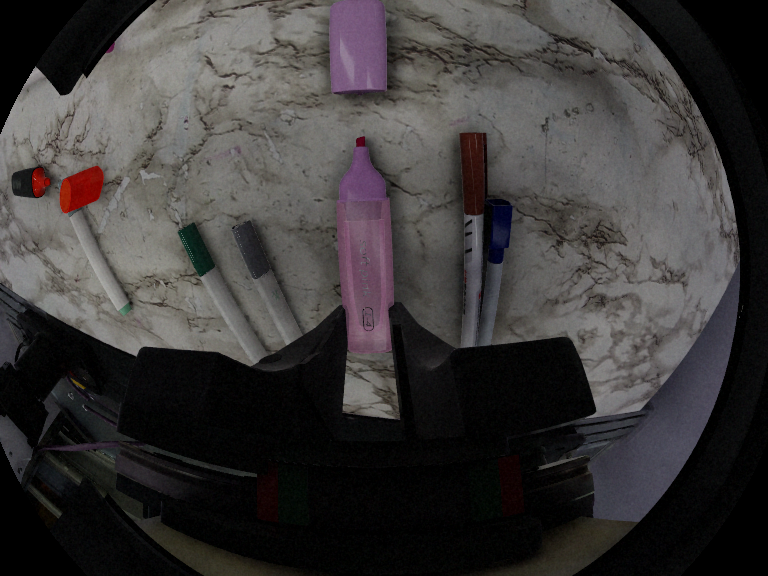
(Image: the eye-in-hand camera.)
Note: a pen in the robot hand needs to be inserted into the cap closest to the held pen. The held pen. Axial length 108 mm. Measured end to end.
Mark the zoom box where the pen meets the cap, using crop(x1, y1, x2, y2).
crop(290, 60, 430, 200)
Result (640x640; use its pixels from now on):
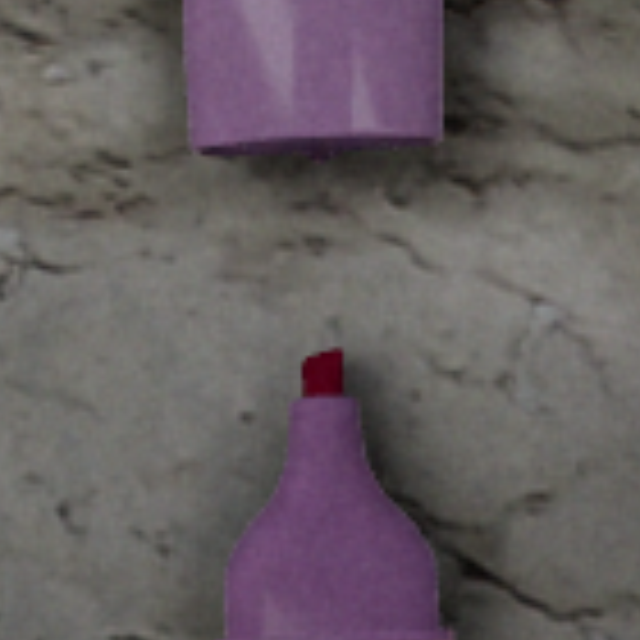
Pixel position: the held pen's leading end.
(322, 348)
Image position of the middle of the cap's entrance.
(317, 144)
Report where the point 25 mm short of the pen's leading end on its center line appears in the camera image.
(331, 583)
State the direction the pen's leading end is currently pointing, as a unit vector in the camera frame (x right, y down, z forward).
[-0.04, -0.95, -0.30]
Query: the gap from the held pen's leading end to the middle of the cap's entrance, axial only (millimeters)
21.1 mm
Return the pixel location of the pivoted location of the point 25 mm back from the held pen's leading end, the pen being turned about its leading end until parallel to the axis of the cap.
(331, 577)
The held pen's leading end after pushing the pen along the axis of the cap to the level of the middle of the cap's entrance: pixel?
(315, 150)
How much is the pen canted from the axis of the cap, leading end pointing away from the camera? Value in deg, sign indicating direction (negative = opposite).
+16
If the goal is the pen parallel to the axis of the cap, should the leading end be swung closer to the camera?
Yes
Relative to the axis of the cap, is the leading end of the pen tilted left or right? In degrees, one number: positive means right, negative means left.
0
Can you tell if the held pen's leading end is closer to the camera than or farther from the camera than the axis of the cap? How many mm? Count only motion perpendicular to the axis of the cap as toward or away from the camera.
Can't tell exactly from this view: somewhere between 4.0 mm closer and 16.0 mm farther. I'd look again from closer, or from another side.
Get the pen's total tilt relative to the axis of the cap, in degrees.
16 degrees
